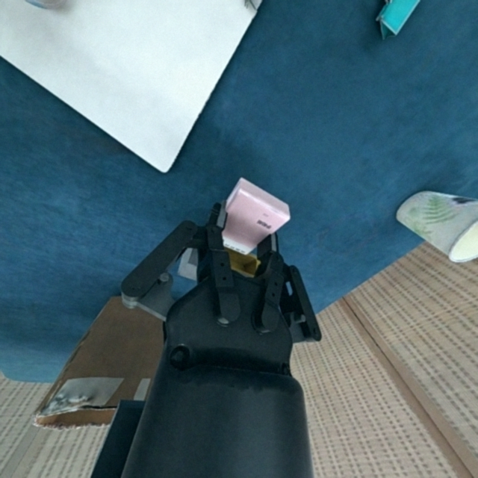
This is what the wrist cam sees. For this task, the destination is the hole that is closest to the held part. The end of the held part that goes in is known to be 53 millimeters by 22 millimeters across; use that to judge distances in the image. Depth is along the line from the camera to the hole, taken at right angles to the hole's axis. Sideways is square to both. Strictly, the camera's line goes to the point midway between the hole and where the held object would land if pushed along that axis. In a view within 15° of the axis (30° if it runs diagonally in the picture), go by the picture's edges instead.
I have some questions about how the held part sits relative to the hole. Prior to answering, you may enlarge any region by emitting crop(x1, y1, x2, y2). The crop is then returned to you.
crop(160, 150, 290, 280)
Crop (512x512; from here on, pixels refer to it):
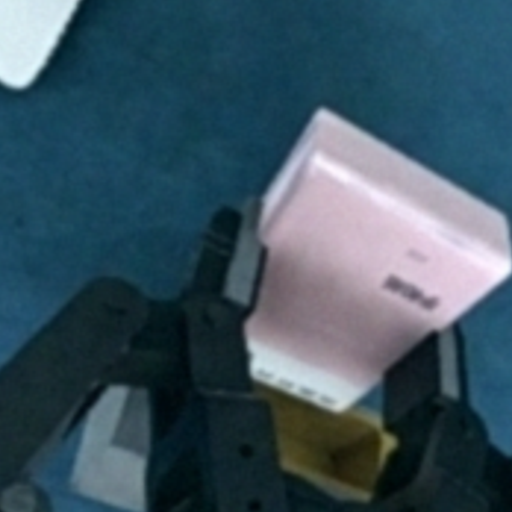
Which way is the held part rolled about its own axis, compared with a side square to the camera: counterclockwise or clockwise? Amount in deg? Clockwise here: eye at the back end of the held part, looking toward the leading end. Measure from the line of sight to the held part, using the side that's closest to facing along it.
Counterclockwise, 23.3 degrees
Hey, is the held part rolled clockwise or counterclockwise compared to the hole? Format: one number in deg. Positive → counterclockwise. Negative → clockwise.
-1.5
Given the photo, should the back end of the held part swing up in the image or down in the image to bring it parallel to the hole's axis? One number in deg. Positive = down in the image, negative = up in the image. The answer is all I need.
+5.9
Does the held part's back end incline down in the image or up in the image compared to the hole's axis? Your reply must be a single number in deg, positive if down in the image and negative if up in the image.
-5.9
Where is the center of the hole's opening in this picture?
(309, 431)
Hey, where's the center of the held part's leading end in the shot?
(270, 359)
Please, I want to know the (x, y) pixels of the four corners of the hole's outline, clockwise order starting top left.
(237, 364), (382, 429), (378, 496), (222, 435)
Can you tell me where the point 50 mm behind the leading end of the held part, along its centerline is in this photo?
(360, 255)
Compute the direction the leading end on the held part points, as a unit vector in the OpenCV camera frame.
[-0.49, 0.52, 0.70]
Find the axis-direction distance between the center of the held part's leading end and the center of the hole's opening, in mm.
3.5 mm
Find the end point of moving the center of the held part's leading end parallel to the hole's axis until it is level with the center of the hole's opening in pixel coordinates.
(265, 364)
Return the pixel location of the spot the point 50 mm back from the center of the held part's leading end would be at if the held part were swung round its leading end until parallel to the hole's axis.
(373, 271)
